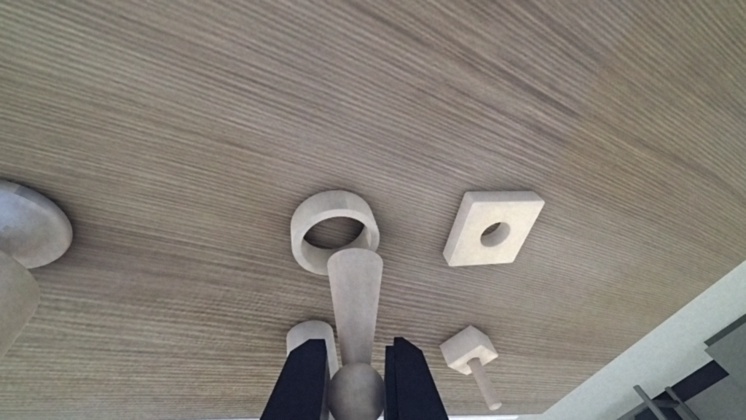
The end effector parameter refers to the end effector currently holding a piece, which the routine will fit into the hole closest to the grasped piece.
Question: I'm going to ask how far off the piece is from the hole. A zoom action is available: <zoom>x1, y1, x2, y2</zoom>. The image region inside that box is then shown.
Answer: <zoom>170, 50, 540, 420</zoom>
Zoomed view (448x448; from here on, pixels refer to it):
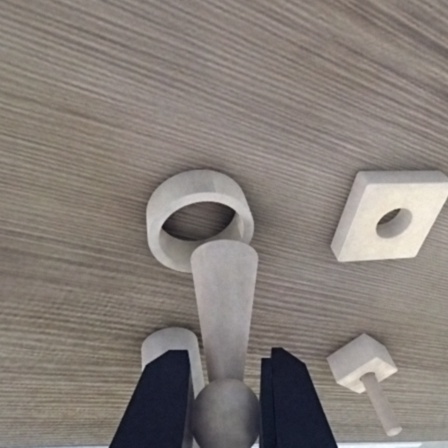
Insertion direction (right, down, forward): [-0.22, -0.59, 0.78]
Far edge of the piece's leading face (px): (229, 276)
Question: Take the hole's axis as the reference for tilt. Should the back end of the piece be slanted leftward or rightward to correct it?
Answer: It should be slanted rightward.
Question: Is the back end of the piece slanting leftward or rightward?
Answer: It slants leftward.
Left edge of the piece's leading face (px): (191, 261)
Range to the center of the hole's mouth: 16.2 cm
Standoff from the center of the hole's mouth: 14 mm
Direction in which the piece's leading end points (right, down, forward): [-0.04, -0.73, 0.68]
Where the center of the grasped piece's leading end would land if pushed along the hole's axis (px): (218, 233)
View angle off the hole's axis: 43°
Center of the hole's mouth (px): (202, 236)
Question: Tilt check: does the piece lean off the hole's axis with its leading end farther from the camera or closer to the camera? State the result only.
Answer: Closer
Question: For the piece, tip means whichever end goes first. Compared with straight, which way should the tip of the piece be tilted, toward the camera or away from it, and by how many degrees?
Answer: Away from the camera, 9°
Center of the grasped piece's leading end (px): (224, 258)
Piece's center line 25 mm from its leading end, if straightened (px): (239, 315)
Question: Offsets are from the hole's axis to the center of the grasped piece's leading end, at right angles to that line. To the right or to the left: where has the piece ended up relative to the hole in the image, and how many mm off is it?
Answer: To the right, 6 mm
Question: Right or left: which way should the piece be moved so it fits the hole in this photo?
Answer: left
